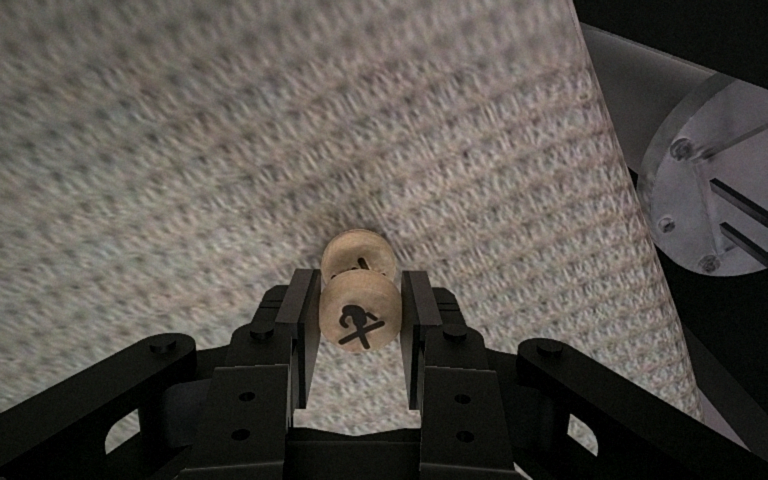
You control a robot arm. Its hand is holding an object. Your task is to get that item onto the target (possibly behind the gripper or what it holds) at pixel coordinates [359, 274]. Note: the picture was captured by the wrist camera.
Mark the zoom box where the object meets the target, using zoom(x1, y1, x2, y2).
zoom(260, 200, 450, 390)
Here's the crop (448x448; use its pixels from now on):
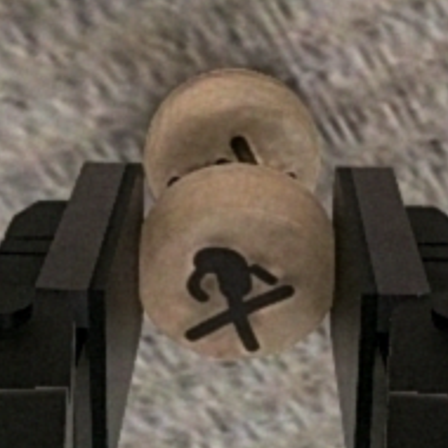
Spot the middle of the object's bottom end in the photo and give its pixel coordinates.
(238, 235)
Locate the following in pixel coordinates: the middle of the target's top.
(235, 176)
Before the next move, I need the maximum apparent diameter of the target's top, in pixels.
169
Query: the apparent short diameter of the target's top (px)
141
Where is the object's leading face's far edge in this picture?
(246, 306)
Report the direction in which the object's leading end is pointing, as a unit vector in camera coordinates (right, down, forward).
[-0.02, -0.54, 0.84]
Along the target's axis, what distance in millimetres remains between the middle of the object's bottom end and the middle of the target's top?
18.8 mm
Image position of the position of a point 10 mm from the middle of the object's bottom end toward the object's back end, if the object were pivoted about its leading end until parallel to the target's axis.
(243, 284)
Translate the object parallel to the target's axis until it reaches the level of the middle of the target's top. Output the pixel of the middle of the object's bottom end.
(229, 155)
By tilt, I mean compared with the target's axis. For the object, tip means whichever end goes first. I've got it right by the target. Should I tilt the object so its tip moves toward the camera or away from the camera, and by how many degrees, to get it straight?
Tip away from the camera, 3°
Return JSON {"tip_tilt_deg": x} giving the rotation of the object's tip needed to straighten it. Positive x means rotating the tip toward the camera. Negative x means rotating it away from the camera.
{"tip_tilt_deg": -3}
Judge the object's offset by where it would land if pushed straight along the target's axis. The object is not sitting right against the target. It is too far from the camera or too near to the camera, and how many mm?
Too near to the camera, by 3.5 mm.
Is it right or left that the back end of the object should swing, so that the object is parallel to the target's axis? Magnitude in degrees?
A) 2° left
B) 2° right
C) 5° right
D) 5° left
C
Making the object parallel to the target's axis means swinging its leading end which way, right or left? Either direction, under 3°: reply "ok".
left
